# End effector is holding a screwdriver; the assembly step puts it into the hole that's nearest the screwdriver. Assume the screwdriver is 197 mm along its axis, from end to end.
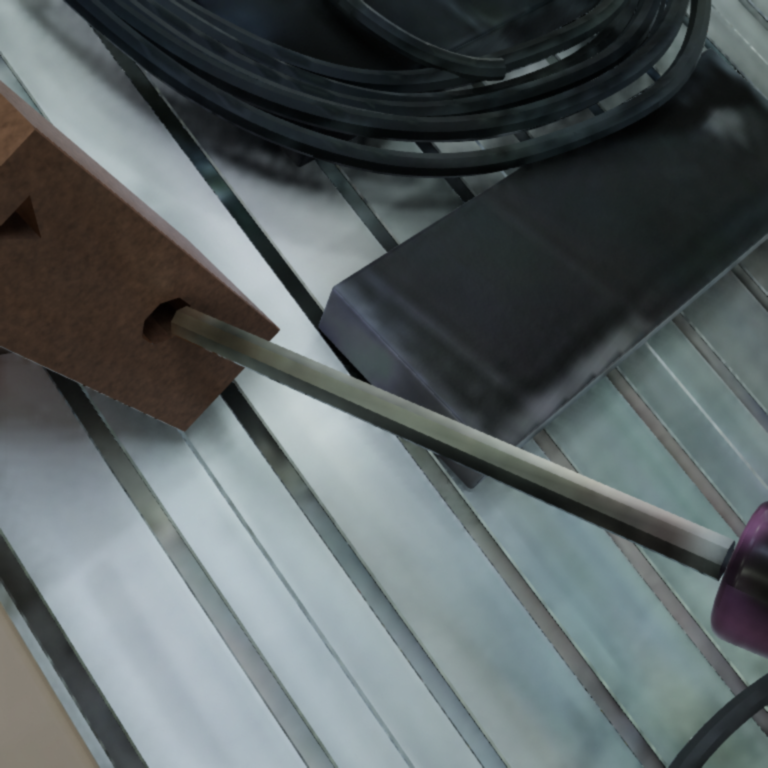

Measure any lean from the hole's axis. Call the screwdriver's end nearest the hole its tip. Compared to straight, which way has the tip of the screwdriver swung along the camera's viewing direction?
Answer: Away from the camera

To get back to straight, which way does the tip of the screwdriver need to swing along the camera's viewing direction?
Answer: Toward the camera

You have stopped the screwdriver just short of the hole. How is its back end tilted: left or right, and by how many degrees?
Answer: Right, 17°

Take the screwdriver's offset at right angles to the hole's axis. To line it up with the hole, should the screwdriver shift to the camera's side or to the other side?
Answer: the other side

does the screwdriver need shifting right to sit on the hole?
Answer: no

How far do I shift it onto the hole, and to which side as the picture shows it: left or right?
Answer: 2.0 mm to the left

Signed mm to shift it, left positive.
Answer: 2.0 mm
